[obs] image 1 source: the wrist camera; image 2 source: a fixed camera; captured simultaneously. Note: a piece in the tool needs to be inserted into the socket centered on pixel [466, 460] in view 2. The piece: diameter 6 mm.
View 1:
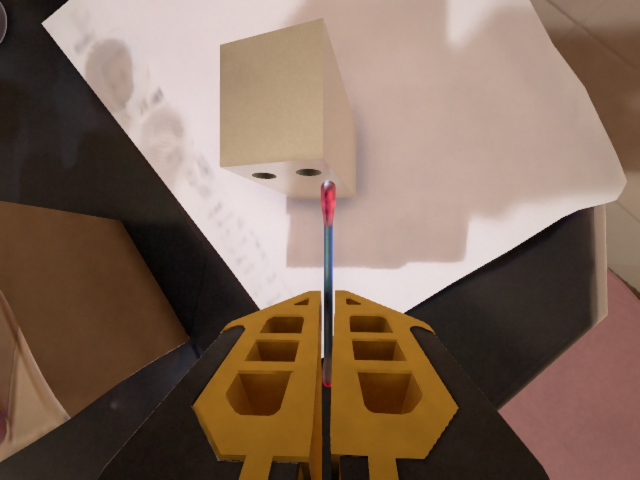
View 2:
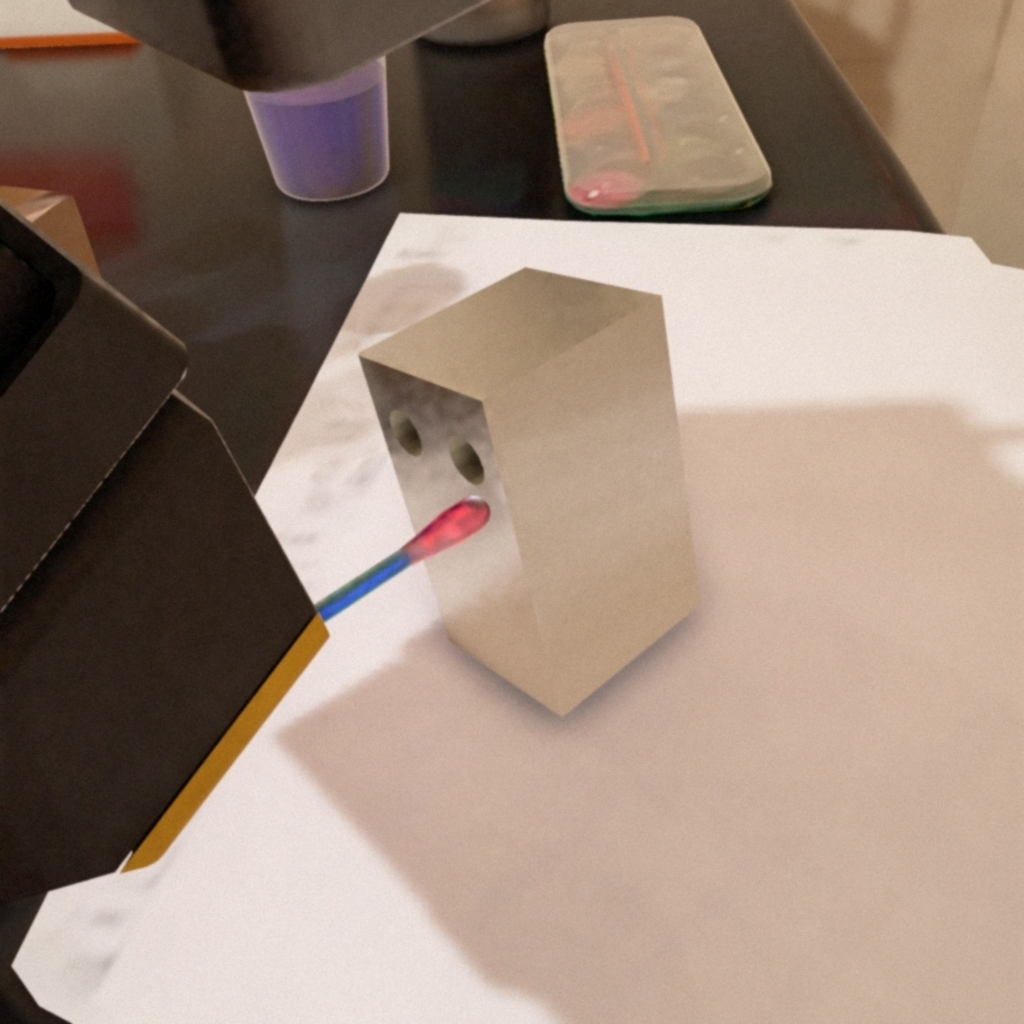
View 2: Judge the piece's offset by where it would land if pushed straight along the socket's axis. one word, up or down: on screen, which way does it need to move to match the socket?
up

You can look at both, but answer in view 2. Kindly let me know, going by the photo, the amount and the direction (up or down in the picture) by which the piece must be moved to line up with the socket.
Up, 8.3 mm

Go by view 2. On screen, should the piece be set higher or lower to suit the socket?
higher

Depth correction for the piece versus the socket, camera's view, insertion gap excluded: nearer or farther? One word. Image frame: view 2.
farther
